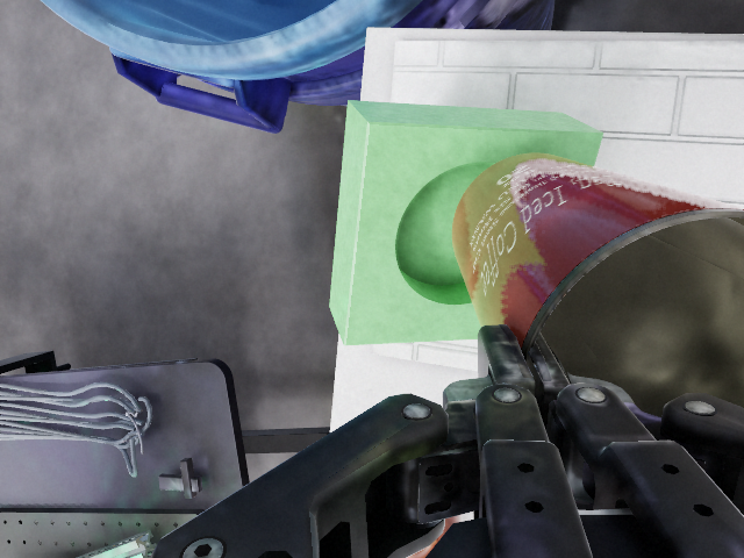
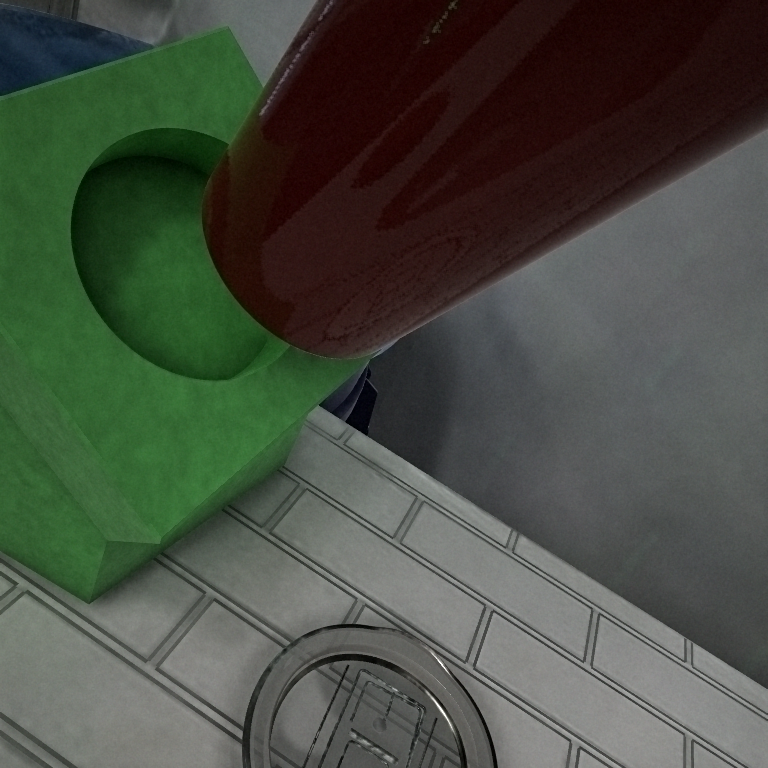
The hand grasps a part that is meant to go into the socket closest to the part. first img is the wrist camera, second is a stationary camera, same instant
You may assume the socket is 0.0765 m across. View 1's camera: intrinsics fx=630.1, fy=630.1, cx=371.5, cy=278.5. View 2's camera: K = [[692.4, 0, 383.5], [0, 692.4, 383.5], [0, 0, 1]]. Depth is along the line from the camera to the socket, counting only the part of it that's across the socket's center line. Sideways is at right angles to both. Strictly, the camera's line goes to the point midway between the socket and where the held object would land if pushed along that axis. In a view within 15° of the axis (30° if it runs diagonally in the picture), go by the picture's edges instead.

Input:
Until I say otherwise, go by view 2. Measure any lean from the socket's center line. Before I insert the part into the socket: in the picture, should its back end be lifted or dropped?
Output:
Dropped
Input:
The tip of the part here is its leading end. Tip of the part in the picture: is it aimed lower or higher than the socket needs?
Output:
lower
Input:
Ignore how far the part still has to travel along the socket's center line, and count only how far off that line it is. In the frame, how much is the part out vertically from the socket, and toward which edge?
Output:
14.5 mm, toward the bottom edge
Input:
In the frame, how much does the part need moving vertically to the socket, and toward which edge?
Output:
14.5 mm, toward the top edge
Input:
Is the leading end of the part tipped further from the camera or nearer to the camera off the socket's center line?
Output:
Nearer
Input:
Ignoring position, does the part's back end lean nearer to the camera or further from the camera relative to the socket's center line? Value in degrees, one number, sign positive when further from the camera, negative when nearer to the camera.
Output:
7
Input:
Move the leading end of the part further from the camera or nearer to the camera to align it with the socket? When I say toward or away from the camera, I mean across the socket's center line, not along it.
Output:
Nearer
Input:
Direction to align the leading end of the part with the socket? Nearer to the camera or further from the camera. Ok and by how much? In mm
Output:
Nearer, 15.7 mm
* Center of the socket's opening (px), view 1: (470, 237)
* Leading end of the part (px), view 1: (526, 228)
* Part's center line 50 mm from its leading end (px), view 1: (564, 264)
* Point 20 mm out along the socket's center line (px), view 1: (486, 255)
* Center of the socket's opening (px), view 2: (205, 253)
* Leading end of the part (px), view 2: (310, 253)
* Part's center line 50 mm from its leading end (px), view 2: (421, 147)
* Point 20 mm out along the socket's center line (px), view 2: (239, 232)
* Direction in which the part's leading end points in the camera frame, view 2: [-0.61, 0.38, 0.70]
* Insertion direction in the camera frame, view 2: [-0.65, 0.15, 0.75]
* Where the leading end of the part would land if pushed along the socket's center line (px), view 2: (267, 274)
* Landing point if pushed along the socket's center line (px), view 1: (504, 208)
